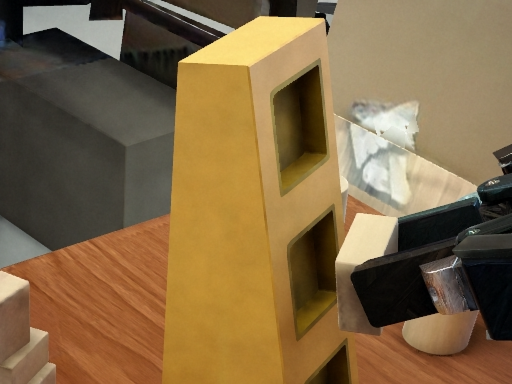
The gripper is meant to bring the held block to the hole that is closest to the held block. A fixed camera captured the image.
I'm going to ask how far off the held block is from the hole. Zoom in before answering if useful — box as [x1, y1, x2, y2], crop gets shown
[160, 144, 400, 384]
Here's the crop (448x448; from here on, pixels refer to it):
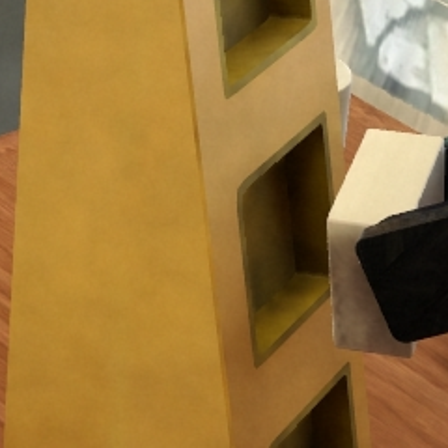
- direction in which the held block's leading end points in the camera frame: [-0.95, -0.10, 0.30]
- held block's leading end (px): (350, 237)
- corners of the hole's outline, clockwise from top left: (240, 193), (322, 122), (337, 279), (258, 358)
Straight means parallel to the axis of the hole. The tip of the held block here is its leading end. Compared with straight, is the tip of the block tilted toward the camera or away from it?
The tip is tilted 12° toward the camera.
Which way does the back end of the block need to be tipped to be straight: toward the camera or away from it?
The back end needs to be tipped toward the camera.
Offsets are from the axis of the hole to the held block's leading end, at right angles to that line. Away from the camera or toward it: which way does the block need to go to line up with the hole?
away
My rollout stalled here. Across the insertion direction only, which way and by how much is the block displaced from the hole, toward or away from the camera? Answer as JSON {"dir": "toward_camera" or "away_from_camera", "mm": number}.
{"dir": "toward_camera", "mm": 2.5}
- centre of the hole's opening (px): (290, 238)
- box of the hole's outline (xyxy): [240, 122, 337, 358]
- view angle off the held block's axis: 77°
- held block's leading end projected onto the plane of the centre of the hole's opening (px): (285, 229)
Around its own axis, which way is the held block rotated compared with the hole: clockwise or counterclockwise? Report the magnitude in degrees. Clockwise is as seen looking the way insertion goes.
9° counterclockwise
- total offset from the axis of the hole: 3.0 mm
